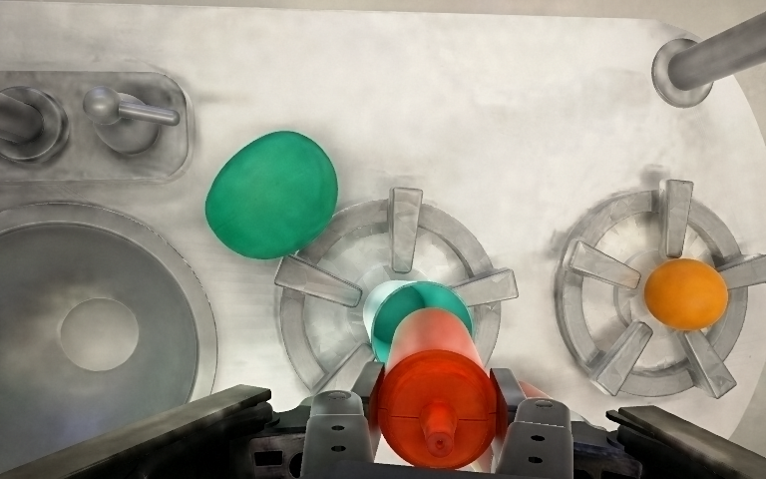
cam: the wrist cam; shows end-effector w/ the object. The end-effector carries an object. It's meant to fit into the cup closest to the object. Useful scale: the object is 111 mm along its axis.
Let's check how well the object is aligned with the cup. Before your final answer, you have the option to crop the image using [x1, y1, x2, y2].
[270, 79, 670, 479]
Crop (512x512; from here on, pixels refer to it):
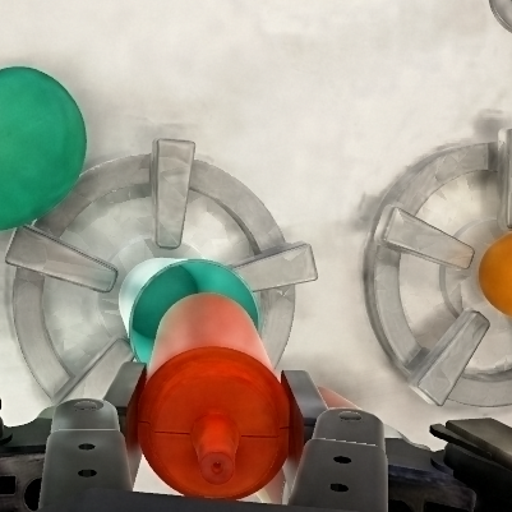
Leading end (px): (206, 342)
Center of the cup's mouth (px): (196, 326)
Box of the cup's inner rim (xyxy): [132, 262, 258, 390]
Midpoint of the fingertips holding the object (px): (213, 408)
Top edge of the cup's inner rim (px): (196, 262)
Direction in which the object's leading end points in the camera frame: [0.07, -0.02, 1.00]
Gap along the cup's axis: 1.03 cm
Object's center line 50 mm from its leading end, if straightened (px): (253, 380)
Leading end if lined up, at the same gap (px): (203, 332)
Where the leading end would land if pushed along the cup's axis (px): (199, 336)
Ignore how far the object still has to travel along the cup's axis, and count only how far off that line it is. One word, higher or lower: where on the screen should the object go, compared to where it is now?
higher
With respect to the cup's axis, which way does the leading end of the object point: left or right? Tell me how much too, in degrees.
Right, 14°
